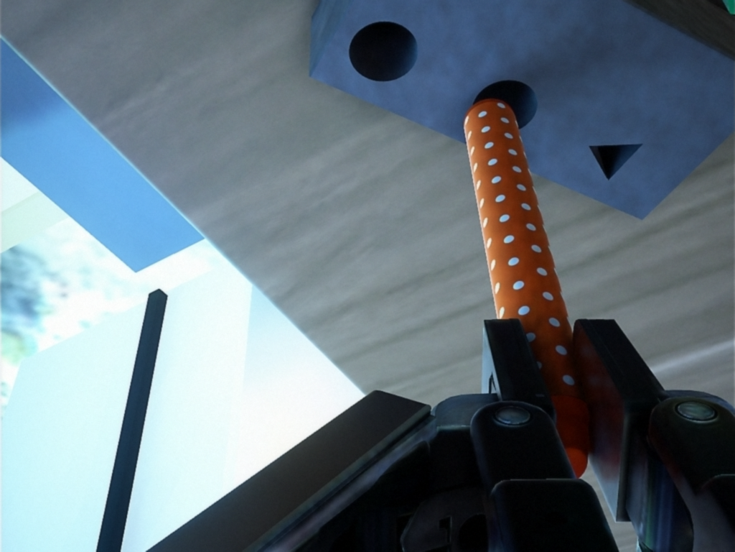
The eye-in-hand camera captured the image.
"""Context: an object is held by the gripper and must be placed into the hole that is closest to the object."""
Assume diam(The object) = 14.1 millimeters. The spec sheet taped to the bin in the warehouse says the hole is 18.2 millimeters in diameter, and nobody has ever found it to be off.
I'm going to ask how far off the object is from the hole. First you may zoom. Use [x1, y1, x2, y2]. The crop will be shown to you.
[350, 60, 570, 280]
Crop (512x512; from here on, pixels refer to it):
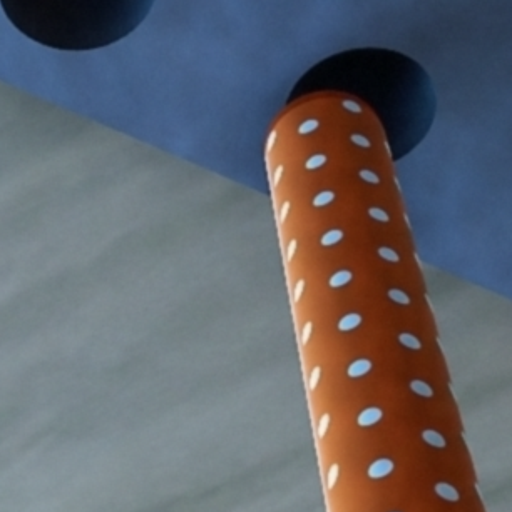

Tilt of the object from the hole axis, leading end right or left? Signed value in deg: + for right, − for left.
-1

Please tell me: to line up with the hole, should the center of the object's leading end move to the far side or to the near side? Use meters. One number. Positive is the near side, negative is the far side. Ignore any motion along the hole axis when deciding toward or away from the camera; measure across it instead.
-0.0019

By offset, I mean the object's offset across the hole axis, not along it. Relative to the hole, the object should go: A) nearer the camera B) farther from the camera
B

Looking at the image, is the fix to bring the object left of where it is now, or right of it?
The fix is to bring it right.

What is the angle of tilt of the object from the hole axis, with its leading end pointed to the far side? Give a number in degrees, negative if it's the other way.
6

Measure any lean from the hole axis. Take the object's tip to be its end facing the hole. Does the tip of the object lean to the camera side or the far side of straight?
It leans to the far side, by 6°.

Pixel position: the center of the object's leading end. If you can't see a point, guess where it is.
(323, 140)

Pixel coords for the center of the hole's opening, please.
(360, 111)

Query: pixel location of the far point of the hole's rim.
(371, 169)

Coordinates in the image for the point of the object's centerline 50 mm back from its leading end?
(380, 399)

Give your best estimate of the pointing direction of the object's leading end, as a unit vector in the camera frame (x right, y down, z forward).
[-0.01, -0.65, 0.76]

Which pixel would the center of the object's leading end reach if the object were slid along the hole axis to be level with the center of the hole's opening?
(317, 108)

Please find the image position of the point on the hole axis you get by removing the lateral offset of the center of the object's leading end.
(367, 143)
